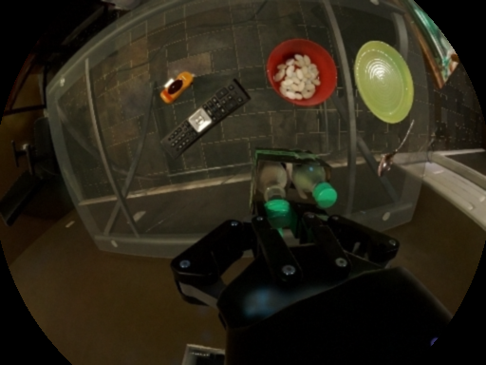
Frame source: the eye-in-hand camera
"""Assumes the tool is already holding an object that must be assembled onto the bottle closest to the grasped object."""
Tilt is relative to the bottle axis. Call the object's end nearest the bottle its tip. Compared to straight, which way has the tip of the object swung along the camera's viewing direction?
Toward the camera
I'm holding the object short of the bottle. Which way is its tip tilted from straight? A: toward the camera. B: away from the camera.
A
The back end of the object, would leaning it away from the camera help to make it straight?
No
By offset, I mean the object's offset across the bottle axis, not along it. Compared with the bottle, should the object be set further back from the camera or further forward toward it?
Further back
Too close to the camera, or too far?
Too close.
